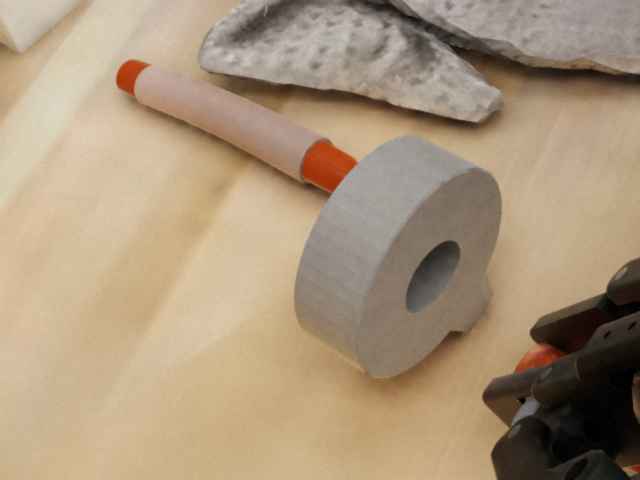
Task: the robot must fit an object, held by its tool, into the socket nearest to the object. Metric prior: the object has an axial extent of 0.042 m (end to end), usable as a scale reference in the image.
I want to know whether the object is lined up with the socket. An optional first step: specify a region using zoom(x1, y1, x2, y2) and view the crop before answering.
zoom(310, 200, 590, 480)
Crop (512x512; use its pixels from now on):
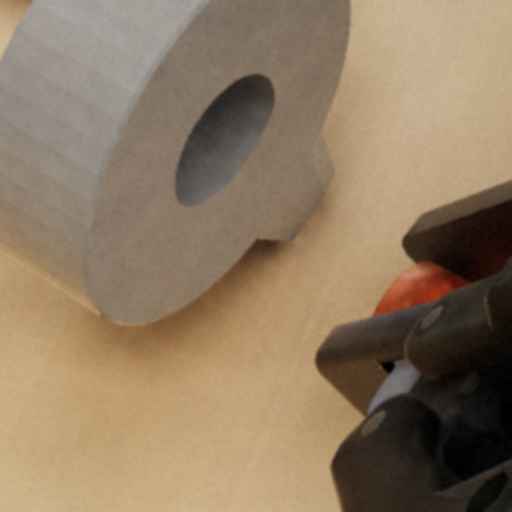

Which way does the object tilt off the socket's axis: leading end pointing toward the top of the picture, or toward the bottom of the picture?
Down

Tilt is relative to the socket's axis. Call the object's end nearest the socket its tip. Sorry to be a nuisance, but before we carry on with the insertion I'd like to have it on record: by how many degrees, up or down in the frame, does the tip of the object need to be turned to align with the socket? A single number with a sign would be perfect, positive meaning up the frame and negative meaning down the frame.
+3.1°

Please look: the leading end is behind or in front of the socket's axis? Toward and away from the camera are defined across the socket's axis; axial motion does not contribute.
Behind

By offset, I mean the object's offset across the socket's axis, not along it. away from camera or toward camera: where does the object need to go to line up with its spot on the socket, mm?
toward camera, 10 mm

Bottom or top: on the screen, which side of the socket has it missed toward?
bottom

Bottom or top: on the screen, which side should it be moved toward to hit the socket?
top

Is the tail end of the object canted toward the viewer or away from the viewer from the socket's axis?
Toward

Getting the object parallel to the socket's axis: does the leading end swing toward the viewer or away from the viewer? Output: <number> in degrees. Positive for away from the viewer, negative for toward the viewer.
-4.6

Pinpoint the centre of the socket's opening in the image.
[226, 139]

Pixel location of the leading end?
[400, 315]

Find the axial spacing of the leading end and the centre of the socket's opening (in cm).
3.3

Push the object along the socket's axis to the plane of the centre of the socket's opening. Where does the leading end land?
[218, 207]
